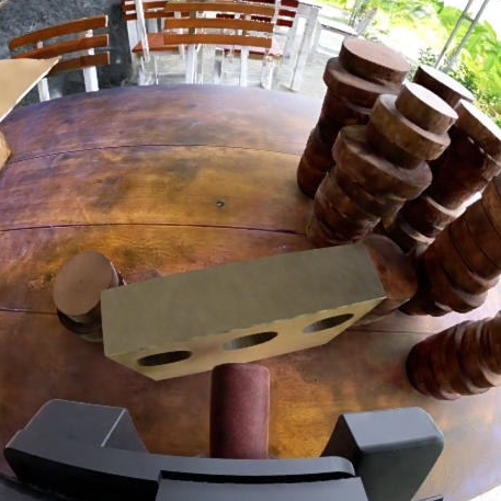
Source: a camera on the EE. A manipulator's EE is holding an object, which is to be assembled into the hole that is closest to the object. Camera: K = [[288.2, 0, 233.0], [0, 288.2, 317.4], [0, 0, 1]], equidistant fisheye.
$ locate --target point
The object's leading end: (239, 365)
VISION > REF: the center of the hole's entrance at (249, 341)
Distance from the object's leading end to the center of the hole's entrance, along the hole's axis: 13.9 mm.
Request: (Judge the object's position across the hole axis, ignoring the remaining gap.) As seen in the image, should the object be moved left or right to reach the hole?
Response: Right
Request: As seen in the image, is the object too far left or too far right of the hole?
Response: Too far left
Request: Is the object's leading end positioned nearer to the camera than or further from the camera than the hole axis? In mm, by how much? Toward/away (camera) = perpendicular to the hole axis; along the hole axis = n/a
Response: Unclear from this view: somewhere between 14.0 mm nearer and 1.0 mm nearer. I'd look again from closer, or from another side.
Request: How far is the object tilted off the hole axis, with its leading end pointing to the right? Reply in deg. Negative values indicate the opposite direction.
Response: 14
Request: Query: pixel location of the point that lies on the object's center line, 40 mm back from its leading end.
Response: (238, 438)
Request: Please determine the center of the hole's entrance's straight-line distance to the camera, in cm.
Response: 17.0 cm
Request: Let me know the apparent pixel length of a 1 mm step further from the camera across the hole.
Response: 0.4
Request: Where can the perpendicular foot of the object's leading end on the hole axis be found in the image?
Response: (255, 364)
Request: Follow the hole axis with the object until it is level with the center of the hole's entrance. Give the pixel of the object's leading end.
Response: (234, 341)
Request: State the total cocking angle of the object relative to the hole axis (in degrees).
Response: 14°
